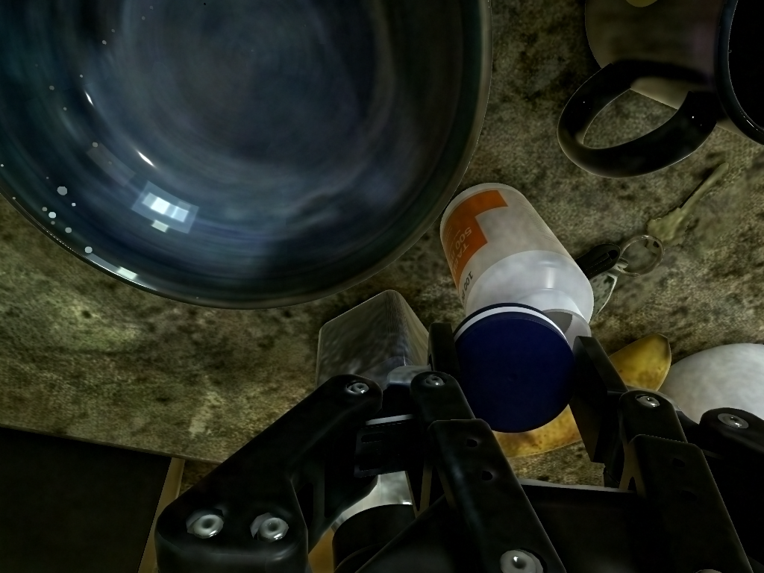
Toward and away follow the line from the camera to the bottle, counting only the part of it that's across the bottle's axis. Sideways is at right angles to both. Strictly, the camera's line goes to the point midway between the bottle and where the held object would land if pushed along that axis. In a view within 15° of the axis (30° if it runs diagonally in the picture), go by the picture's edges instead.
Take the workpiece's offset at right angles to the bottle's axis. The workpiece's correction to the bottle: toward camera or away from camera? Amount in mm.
Away from camera, 15.1 mm.

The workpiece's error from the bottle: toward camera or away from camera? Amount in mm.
Toward camera, 15.1 mm.

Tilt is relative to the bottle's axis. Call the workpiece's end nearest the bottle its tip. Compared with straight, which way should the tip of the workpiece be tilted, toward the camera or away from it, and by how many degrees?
Toward the camera, 18°

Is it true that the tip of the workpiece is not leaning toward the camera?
Yes

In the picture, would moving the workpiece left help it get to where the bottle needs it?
No

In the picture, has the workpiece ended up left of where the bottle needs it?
Yes
